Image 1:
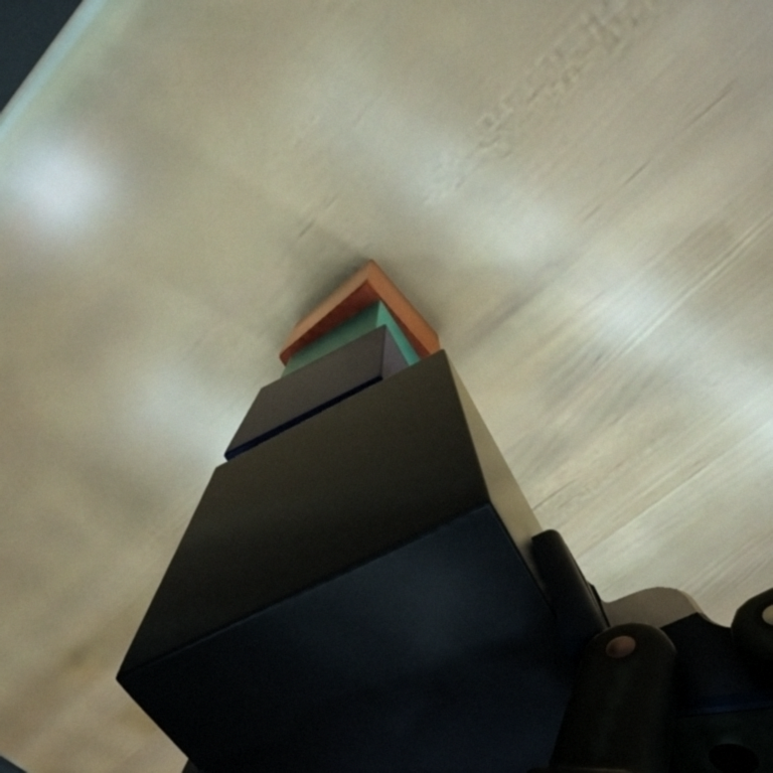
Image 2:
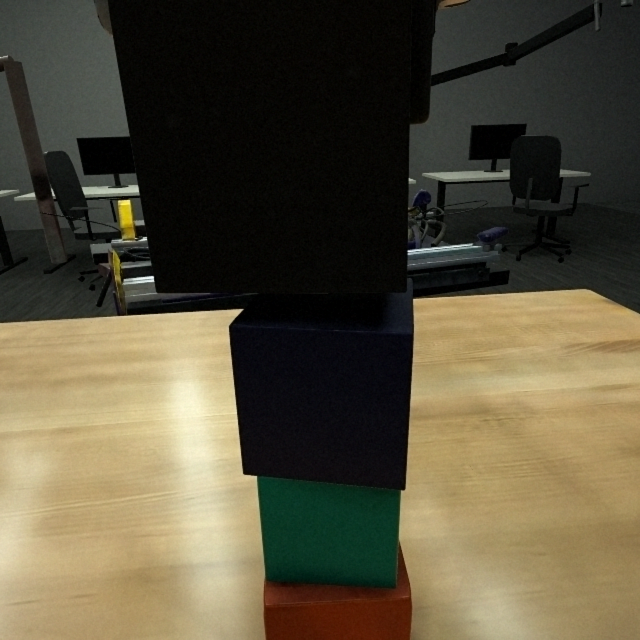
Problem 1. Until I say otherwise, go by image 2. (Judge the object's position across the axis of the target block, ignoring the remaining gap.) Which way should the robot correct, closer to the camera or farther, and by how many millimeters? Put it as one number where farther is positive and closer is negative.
-8 mm

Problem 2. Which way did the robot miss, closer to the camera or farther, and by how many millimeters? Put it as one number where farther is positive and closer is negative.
+8 mm

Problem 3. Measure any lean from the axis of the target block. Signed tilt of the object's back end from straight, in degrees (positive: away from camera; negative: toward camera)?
+2°

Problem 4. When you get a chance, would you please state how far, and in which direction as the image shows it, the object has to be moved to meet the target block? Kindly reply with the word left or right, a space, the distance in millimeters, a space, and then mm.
right 9 mm
